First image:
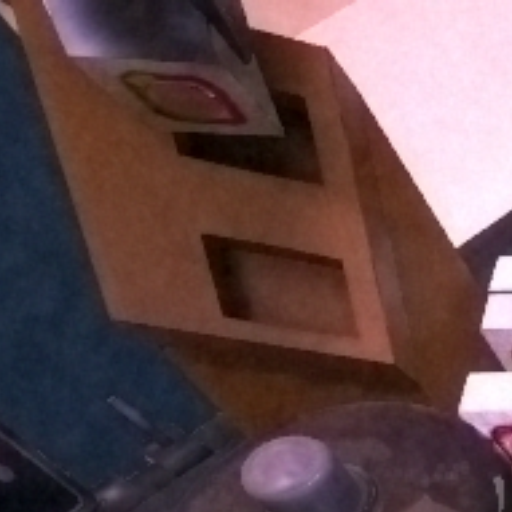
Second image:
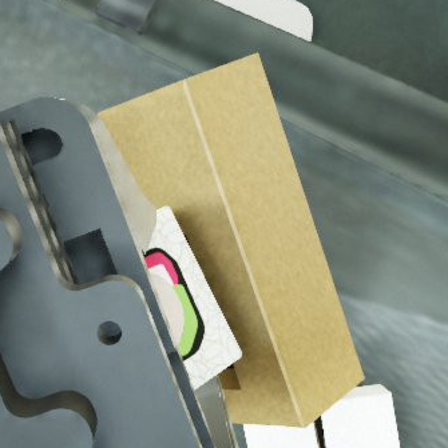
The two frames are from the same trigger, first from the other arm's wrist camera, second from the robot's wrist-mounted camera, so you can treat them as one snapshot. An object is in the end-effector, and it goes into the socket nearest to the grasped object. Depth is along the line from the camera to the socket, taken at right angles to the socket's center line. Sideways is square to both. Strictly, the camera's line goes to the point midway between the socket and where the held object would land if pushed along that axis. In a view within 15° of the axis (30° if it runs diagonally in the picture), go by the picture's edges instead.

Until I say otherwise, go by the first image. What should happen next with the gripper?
Roll the object 10° clockwise, as seen from its back end. Shift the object 6.8 mm right and 6.2 mm down in the image. Then guide it straight in.
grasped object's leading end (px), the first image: (201, 89)
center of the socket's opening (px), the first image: (241, 125)
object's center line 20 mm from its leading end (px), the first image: (161, 48)
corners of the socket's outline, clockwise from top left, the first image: (151, 58), (304, 95), (325, 187), (178, 156)
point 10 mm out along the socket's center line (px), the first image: (224, 107)
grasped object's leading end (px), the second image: (176, 291)
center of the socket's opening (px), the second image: (180, 316)
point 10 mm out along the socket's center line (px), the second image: (151, 333)
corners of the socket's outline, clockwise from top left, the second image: (120, 245), (186, 233), (242, 390), (174, 388)
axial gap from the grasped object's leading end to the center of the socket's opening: 3.3 mm
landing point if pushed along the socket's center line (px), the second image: (186, 286)
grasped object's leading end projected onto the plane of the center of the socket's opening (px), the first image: (207, 95)
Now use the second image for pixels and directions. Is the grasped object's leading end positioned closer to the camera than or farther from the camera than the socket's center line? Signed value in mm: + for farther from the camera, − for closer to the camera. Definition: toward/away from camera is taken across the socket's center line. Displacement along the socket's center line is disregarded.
-7.6
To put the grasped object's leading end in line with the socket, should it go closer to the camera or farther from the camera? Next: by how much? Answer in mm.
7.6 mm farther
